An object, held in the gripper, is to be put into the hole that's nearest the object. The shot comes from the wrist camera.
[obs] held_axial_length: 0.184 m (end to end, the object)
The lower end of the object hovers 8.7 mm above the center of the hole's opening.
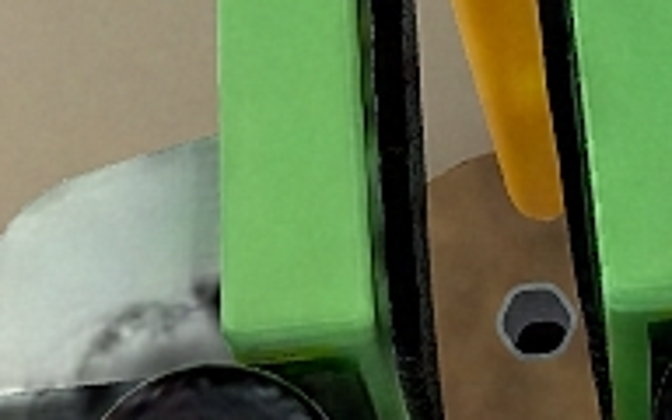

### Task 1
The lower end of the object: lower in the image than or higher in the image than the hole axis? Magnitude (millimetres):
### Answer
10.5 mm higher

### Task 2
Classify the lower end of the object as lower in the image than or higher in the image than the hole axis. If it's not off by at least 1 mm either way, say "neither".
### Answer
higher

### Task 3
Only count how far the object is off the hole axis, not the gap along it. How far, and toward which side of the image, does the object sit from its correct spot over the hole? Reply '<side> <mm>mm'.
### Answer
right 2.0mm

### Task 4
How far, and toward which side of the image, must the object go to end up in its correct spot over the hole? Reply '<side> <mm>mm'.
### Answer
left 2.0mm

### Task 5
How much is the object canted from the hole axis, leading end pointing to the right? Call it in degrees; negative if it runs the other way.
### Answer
0.5

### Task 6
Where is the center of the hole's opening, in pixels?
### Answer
[536, 321]

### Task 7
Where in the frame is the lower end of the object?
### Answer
[549, 218]

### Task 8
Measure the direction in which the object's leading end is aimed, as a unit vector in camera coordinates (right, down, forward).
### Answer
[0.10, 0.34, 0.93]

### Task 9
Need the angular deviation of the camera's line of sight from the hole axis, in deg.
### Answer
8.9

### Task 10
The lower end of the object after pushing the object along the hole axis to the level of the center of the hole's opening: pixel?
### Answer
[551, 233]

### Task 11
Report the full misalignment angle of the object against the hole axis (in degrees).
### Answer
0.6
